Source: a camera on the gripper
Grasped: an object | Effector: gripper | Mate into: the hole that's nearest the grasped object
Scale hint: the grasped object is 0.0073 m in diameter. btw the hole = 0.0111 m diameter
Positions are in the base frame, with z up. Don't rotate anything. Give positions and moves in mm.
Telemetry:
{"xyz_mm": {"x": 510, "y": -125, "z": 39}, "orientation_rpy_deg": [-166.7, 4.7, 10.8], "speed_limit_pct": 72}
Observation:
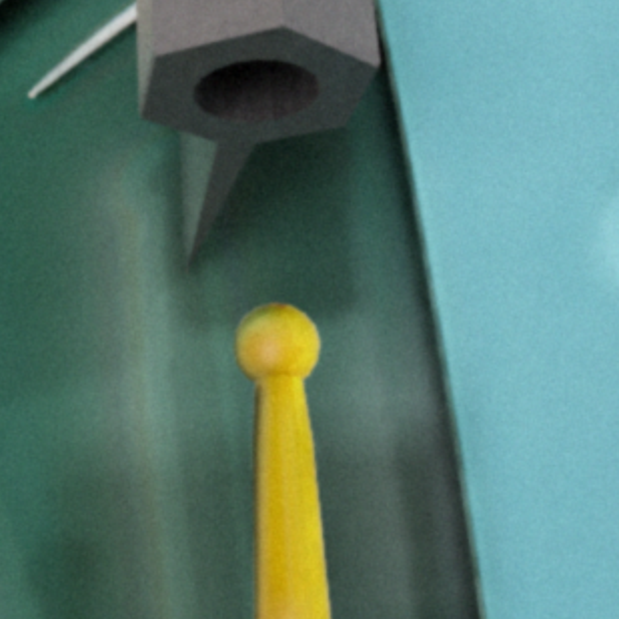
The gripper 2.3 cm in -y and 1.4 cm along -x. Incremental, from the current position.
{"x": -14, "y": -23, "z": 0}
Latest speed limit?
72%
